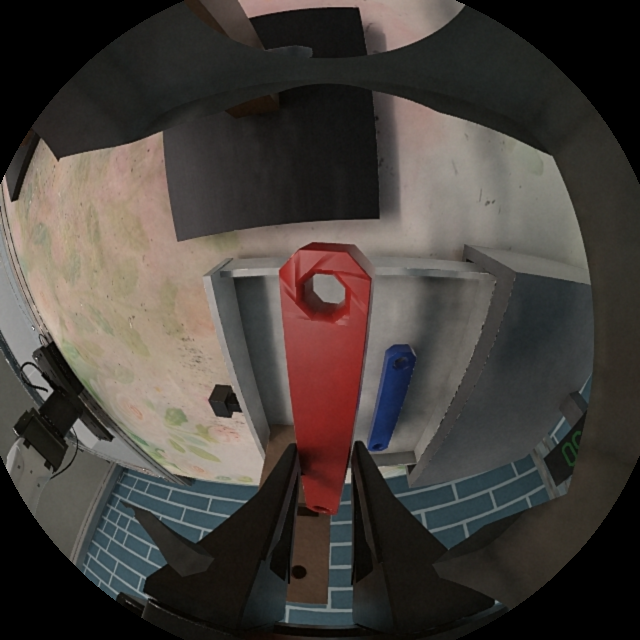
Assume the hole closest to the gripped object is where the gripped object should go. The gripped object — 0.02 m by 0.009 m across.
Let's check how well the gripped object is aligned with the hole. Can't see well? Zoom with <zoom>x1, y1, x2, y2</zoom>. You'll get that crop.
<zoom>280, 450, 400, 570</zoom>
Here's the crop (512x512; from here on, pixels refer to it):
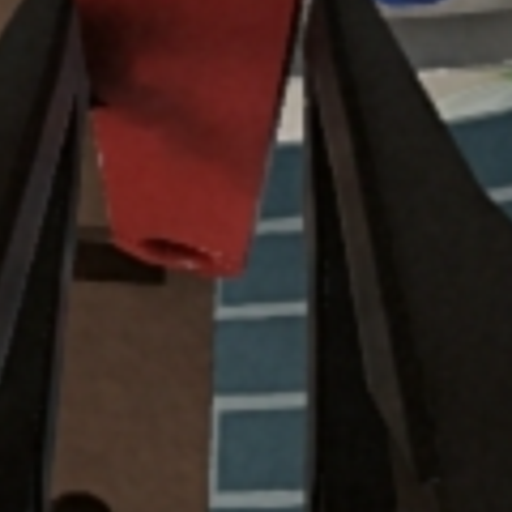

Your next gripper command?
Turn the gripped object 15 deg counterclockwise, as seen from its back end. Move the gripped object 14.1 mm left and 1.3 mm up in the image. Then push it straight in.

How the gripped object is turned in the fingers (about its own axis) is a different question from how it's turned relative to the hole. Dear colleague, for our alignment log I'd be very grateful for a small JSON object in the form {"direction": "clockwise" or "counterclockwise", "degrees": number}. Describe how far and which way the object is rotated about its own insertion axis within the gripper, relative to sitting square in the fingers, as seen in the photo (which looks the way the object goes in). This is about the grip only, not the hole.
{"direction": "clockwise", "degrees": 15}

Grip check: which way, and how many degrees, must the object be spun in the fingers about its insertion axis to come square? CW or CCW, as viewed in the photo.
CCW 15°
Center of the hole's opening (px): (100, 253)
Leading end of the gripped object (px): (185, 245)
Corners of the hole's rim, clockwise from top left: (38, 221), (167, 228), (164, 285), (32, 276)
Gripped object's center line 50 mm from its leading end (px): (188, 129)
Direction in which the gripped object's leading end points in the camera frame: [0.00, 0.88, 0.47]
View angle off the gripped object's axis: 17 deg

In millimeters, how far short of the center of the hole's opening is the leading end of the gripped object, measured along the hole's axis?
Can't tell exactly at this size: roughly 0 to 19 mm. A closer look would help.
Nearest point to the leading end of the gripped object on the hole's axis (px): (94, 237)
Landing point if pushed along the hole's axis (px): (186, 261)
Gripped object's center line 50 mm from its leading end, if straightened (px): (180, 141)
